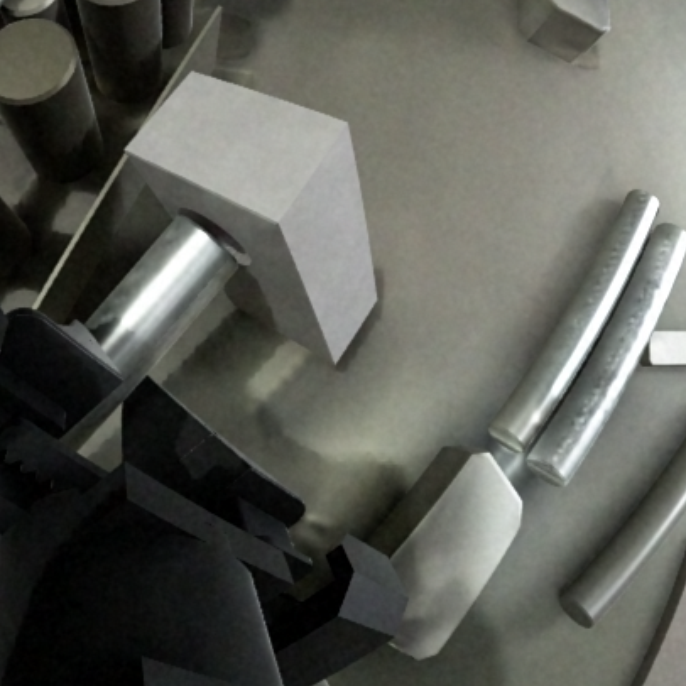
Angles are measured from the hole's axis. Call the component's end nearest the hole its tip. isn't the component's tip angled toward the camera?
yes

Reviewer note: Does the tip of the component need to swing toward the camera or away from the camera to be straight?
The tip needs to swing 8° away from the camera.

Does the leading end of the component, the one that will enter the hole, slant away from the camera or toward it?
toward

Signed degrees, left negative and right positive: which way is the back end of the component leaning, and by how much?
-3°

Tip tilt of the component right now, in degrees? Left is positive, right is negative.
-3°
